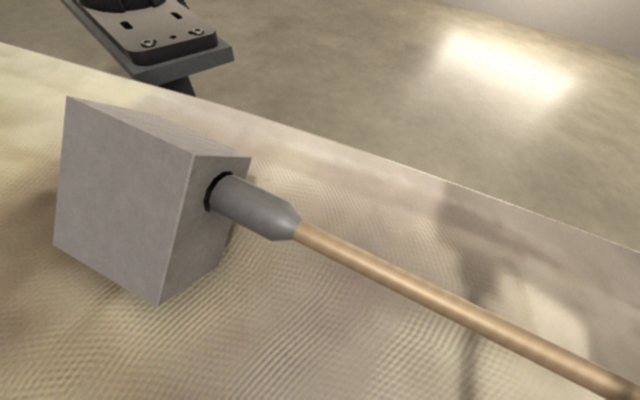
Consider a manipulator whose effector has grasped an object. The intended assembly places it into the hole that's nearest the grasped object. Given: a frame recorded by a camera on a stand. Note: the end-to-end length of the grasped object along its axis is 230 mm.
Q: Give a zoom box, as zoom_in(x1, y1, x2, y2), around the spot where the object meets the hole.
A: zoom_in(140, 60, 370, 290)
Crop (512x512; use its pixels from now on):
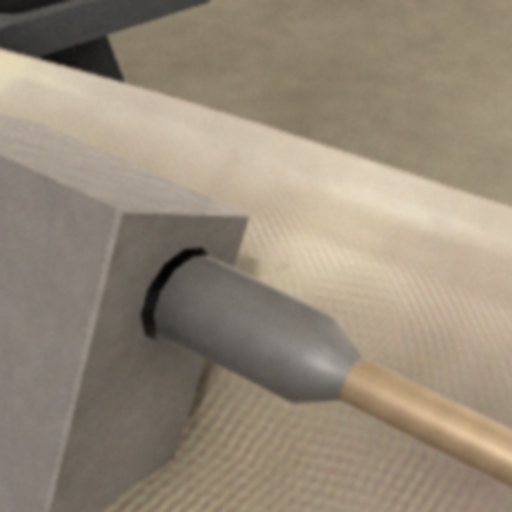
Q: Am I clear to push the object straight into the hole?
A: Yes. It's lined up and straight, so push it straight in.
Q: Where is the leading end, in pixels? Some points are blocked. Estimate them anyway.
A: [188, 297]
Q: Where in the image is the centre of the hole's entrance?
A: [180, 294]
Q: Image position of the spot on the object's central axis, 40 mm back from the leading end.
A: [427, 416]
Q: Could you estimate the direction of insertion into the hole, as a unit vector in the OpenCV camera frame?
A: [-0.90, -0.41, 0.15]
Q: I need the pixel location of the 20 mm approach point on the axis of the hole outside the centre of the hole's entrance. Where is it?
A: [295, 350]
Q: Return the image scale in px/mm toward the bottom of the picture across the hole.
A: 6.7
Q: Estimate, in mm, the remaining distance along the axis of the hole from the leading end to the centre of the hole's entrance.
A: 1.3 mm
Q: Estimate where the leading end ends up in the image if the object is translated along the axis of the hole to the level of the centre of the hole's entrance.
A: [181, 293]
